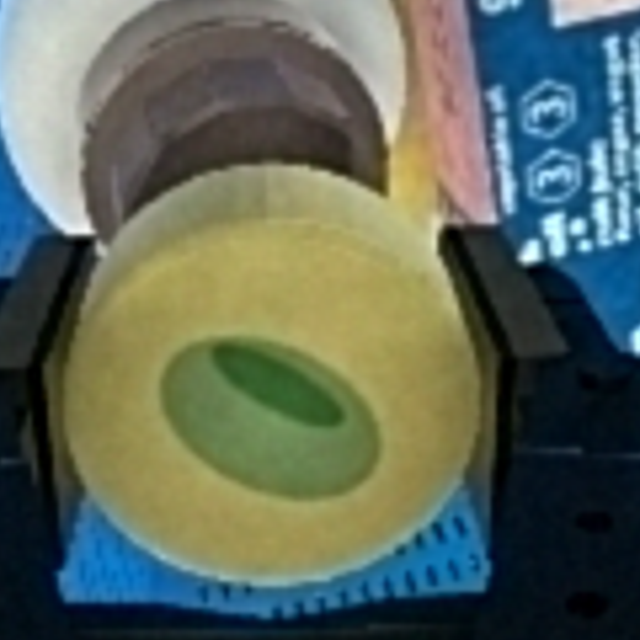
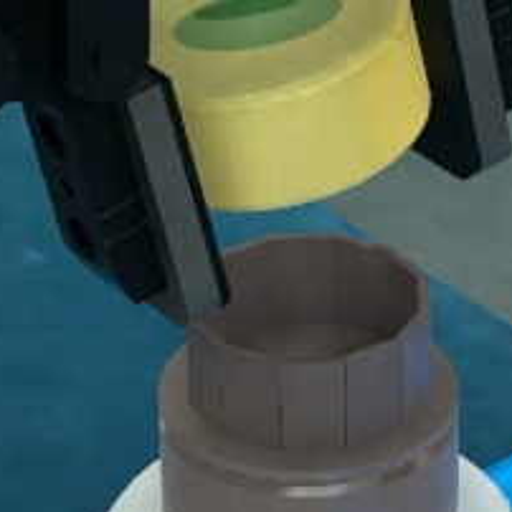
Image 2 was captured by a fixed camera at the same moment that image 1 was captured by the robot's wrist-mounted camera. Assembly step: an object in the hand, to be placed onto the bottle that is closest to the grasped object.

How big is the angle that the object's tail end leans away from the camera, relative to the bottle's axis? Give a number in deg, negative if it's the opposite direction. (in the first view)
-8
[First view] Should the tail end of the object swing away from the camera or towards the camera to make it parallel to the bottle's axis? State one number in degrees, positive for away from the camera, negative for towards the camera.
8
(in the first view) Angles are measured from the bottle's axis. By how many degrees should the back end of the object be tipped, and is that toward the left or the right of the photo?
8°, toward the right.
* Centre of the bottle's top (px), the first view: (257, 223)
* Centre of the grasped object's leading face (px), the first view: (270, 338)
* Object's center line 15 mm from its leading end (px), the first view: (271, 405)
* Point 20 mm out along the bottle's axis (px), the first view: (288, 300)
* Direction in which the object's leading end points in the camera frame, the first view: [-0.01, -0.28, 0.96]
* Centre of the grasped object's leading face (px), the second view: (285, 132)
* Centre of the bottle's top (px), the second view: (308, 296)
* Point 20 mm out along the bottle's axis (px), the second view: (306, 171)
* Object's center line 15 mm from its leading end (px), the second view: (262, 37)
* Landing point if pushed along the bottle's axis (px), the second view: (288, 304)
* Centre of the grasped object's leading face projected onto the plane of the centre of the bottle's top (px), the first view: (230, 227)
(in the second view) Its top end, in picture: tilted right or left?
left
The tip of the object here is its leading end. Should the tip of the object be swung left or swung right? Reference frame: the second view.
It should be swung left.
